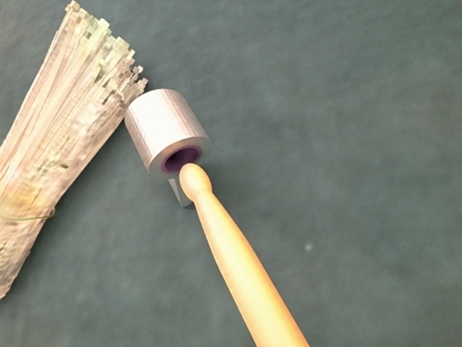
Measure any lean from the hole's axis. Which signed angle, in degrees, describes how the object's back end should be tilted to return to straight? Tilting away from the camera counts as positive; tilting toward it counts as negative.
+9°
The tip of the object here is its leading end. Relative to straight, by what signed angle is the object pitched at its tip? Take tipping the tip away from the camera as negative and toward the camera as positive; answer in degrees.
-9°
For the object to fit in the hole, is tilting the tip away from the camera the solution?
No
